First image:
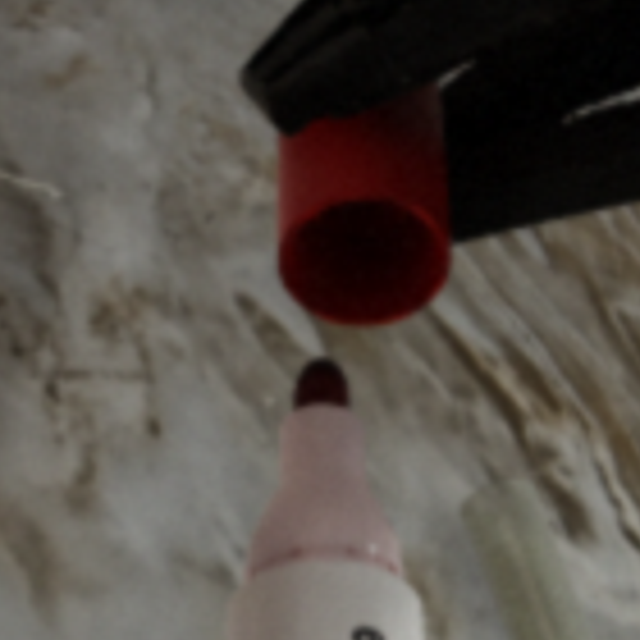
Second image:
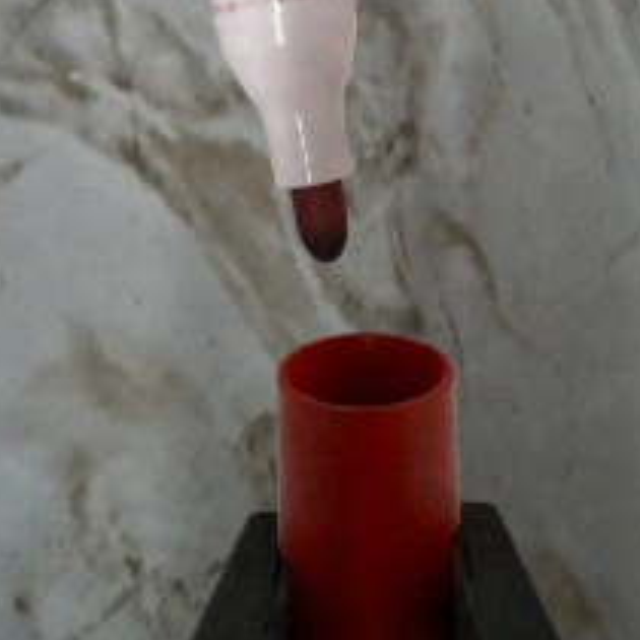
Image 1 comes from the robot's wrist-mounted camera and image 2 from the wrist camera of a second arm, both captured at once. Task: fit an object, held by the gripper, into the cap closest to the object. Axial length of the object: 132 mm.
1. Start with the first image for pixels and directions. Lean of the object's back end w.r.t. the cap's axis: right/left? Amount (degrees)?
0°

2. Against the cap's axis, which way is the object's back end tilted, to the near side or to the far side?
far side

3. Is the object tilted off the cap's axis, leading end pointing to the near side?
yes

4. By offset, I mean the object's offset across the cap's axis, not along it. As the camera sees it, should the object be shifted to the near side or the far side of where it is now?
the near side

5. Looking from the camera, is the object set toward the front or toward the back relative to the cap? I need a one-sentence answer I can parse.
It is set toward the back.
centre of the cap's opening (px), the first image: (364, 262)
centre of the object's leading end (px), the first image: (321, 361)
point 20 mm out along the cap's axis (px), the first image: (370, 401)
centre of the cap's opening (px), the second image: (365, 368)
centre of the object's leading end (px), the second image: (329, 262)
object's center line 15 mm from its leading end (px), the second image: (301, 103)
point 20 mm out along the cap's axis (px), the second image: (362, 143)
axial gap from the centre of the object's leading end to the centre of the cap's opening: 7.4 mm
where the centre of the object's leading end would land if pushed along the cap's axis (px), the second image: (330, 338)
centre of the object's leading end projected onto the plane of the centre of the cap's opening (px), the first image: (321, 313)
